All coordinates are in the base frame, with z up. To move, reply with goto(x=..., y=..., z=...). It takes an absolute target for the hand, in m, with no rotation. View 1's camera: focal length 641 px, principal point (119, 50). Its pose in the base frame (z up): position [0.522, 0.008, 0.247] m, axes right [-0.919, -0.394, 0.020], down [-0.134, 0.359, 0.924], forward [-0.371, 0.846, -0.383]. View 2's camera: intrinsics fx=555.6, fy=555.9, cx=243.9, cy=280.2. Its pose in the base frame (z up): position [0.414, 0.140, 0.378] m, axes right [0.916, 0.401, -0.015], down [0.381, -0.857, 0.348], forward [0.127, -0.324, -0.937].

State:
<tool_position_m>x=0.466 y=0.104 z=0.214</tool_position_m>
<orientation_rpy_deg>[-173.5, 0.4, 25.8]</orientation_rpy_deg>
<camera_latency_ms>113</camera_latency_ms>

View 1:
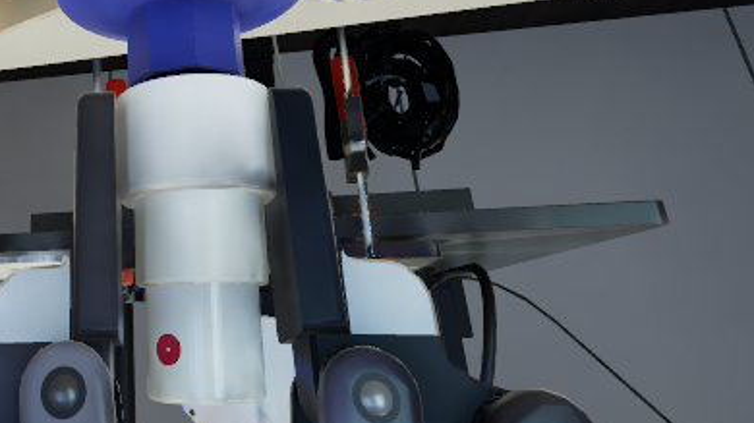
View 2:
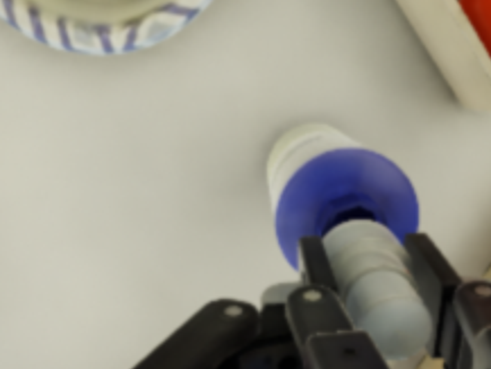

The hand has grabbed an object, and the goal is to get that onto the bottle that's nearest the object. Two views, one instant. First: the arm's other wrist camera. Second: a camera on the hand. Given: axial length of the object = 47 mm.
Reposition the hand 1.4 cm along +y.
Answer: goto(x=0.466, y=0.118, z=0.214)

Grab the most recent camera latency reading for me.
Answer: 113 ms

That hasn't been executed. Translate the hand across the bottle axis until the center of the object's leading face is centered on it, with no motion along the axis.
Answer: goto(x=0.463, y=0.110, z=0.214)
